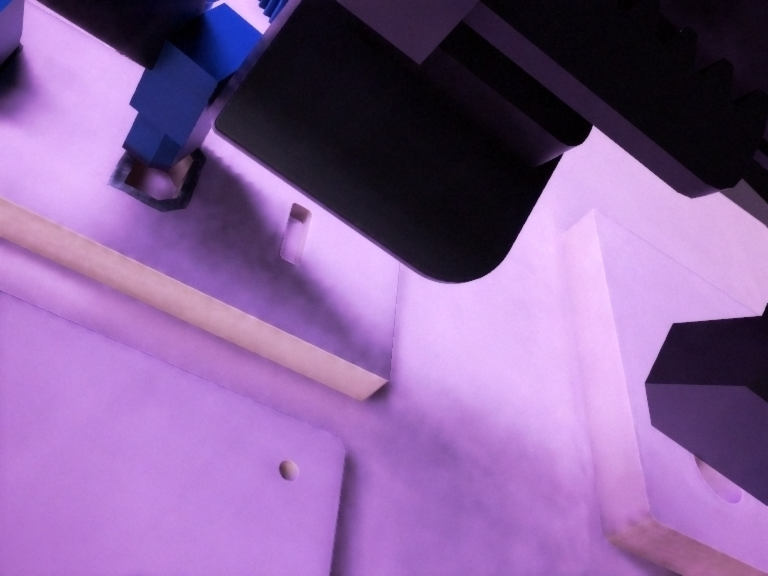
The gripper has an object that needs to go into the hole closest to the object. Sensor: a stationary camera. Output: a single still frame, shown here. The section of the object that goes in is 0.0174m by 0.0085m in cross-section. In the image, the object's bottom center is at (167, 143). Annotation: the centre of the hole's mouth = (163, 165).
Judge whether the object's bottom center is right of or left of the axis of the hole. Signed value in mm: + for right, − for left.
-1.3

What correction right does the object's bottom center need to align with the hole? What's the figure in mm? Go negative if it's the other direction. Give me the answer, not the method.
1.3

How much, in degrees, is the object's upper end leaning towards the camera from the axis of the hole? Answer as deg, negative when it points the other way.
-0.5

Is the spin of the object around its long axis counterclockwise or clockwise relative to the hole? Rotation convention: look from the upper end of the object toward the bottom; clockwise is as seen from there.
Clockwise

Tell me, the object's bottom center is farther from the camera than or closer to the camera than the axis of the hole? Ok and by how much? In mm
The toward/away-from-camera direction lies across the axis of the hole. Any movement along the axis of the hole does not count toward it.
Farther, 3.1 mm

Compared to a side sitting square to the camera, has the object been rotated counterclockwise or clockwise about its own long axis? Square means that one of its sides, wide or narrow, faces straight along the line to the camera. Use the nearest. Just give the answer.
Clockwise
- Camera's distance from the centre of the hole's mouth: 14.7 cm
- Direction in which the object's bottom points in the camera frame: [-0.55, 0.56, 0.62]
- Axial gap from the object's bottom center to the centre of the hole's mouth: 2.6 mm
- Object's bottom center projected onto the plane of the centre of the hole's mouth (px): (162, 152)
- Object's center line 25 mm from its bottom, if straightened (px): (222, 43)
